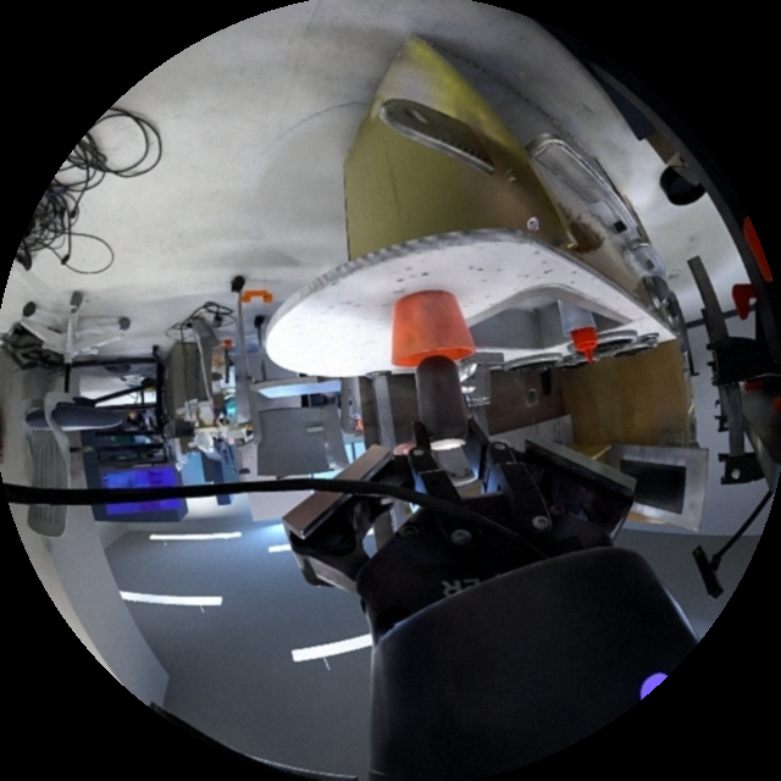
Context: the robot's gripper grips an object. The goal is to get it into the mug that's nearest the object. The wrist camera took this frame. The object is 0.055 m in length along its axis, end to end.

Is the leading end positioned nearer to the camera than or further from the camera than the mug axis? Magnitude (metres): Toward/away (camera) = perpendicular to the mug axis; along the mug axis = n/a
Can't tell exactly from this view: somewhere between 0.0130 m nearer and 0.0050 m further. I'd look again from closer, or from another side.
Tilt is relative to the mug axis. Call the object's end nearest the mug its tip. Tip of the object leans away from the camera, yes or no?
Yes
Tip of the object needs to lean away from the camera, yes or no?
No
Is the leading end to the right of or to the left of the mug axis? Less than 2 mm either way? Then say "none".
none
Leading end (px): (435, 365)
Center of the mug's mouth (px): (433, 358)
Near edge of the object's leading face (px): (434, 354)
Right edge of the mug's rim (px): (472, 353)
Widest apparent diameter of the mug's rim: 79 px
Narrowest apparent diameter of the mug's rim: 15 px
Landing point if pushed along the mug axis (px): (434, 358)
